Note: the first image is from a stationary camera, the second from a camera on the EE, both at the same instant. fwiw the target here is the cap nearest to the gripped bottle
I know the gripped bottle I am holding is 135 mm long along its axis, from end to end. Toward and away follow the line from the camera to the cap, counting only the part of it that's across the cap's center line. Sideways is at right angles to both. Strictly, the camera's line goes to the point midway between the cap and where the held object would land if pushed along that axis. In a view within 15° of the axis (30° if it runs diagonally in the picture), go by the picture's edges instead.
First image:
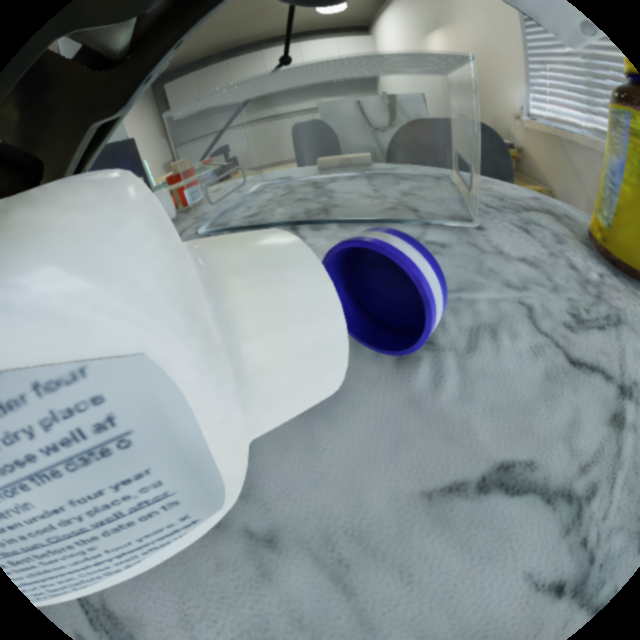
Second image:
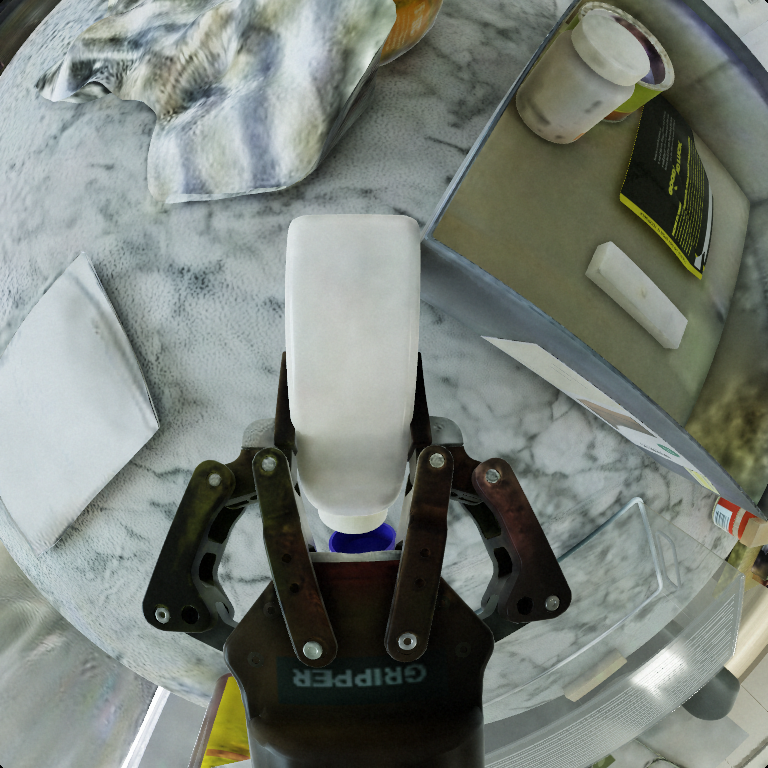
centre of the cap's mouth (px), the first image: (371,302)
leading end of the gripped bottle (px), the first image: (286,316)
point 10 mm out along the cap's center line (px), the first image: (351,320)
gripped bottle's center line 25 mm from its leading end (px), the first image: (164,362)
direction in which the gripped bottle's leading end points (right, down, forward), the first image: [0.77, -0.31, 0.56]
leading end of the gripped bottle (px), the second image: (352,509)
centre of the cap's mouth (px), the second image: (362,539)
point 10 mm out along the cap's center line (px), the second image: (359,525)
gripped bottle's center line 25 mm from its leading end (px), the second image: (352,470)
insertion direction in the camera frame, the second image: [0.14, 0.97, 0.22]
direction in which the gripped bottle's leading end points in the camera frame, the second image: [-0.04, 0.91, 0.41]
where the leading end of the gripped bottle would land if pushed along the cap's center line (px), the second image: (362,556)
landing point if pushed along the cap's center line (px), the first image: (370,253)
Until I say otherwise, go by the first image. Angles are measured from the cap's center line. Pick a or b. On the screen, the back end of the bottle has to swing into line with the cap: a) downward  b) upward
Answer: a
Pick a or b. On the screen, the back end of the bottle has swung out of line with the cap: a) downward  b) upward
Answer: b
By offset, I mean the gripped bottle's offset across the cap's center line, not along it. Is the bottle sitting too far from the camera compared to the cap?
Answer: No
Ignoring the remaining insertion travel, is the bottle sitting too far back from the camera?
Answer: No.
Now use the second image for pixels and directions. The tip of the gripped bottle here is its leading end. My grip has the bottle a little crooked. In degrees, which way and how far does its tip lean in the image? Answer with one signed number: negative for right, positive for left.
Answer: 8°
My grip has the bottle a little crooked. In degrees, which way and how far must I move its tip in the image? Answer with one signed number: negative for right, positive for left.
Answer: -8°
